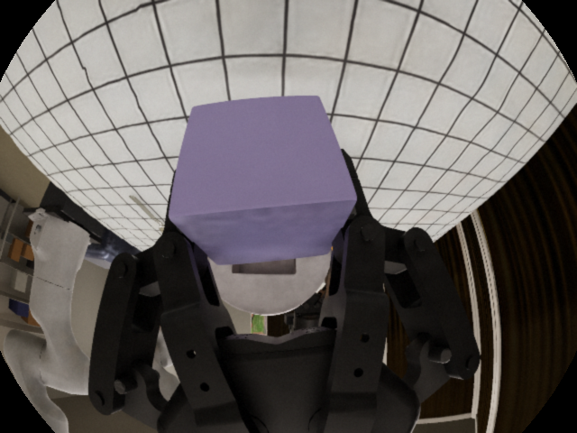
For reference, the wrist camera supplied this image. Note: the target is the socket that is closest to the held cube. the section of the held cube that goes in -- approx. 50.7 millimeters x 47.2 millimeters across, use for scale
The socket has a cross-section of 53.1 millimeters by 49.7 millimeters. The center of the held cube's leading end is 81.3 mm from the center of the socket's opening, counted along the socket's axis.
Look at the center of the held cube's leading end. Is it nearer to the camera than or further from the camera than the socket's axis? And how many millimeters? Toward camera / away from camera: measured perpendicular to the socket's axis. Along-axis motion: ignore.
14 mm nearer
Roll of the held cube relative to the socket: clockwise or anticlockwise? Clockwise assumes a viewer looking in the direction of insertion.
Anticlockwise
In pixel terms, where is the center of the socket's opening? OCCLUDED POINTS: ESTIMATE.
(264, 245)
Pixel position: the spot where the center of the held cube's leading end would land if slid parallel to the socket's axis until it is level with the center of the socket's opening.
(273, 260)
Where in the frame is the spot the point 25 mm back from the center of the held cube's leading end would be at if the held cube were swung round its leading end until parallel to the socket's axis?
(264, 185)
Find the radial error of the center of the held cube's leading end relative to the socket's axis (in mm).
15
